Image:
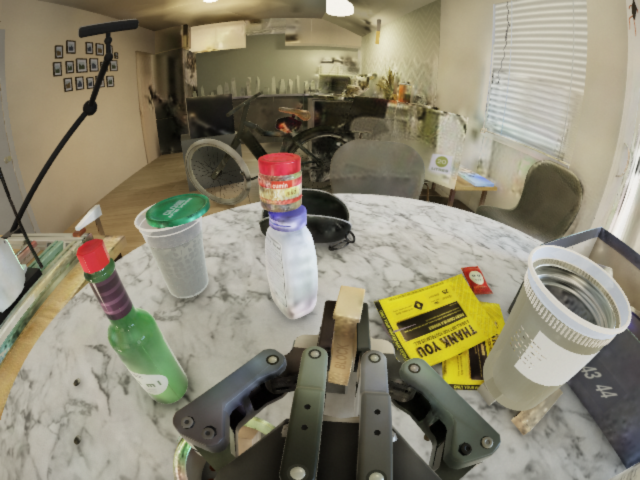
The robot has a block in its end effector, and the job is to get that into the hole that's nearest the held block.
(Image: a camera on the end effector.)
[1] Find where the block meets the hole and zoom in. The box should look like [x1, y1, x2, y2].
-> [240, 250, 430, 440]
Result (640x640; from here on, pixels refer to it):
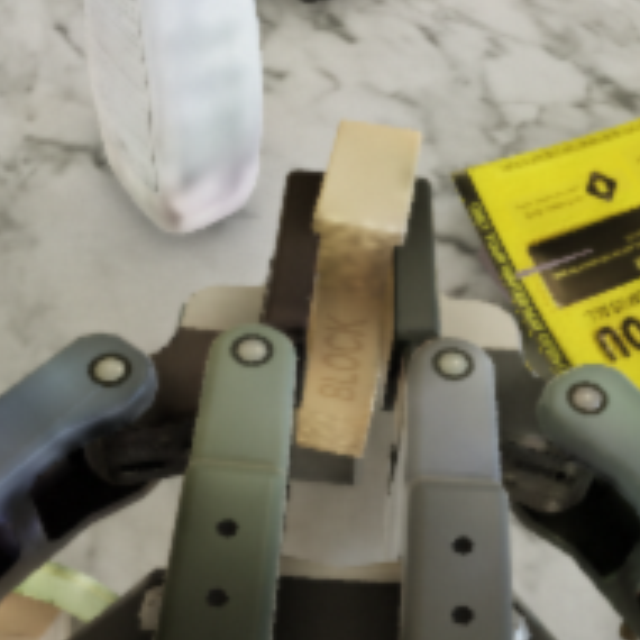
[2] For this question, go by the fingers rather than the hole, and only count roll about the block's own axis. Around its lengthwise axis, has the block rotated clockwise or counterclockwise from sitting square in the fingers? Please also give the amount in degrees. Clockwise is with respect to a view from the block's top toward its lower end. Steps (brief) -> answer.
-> Across its lower end, its midline runs from [306, 400] to [371, 412]
Square in the fingers, that would run from [306, 404] to [372, 408]
So it's rolled about 8° clockwise
=> Clockwise, 8°
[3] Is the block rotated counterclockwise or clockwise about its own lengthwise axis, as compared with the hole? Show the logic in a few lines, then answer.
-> Across its lower end, its midline runs from [306, 400] to [371, 412]
Matched to the hole, that would run from [306, 403] to [372, 409]
So it's rolled about 7° clockwise
=> Clockwise
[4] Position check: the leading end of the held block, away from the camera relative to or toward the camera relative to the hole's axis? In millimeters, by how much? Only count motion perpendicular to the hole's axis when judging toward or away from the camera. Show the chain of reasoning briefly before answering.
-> Lower end at [339, 406], hole at [322, 427]
Gap along the axis ≈ 17.4 mm
Pushed straight in, it lands at [333, 443]
Its miss has a component of 14.8 px toward the camera
Scale that way ≈ 3.52 px/mm
Offset = 14.8 / 3.52 = 4.2 mm
=> Toward, 4.2 mm
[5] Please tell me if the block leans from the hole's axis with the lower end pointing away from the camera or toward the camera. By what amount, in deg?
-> Away, 1°
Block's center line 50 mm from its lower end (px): [358, 268]
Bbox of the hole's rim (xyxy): [272, 373, 368, 485]
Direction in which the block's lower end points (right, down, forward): [-0.02, 0.84, 0.54]
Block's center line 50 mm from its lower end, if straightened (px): [358, 265]
